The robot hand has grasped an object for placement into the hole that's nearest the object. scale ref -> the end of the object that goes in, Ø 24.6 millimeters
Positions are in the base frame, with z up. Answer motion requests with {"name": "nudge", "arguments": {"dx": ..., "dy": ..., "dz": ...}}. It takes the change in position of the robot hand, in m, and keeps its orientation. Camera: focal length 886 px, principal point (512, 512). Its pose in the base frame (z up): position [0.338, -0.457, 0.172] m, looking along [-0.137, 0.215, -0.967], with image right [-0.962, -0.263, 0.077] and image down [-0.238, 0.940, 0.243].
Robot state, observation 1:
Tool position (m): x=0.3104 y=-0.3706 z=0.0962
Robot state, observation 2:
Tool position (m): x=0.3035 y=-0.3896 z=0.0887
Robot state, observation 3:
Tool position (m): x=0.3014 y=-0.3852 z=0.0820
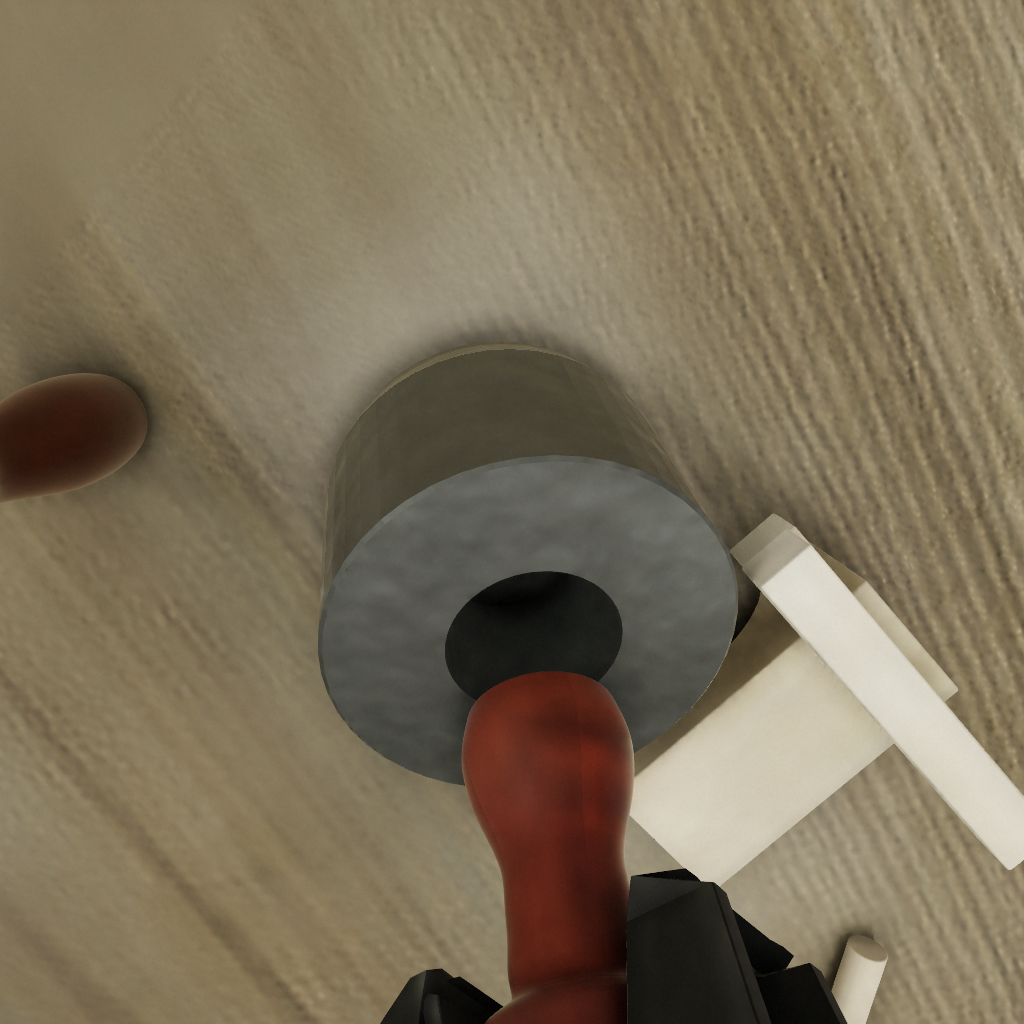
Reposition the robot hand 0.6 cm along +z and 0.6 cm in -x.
{"name": "nudge", "arguments": {"dx": -0.0060, "dy": 0.0000, "dz": 0.0060}}
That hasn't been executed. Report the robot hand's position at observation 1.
x=0.3104 y=-0.3706 z=0.0962
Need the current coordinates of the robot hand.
x=0.3014 y=-0.3852 z=0.0820
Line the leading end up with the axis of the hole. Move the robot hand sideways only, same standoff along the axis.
{"name": "nudge", "arguments": {"dx": 0.0027, "dy": -0.0083, "dz": 0.0028}}
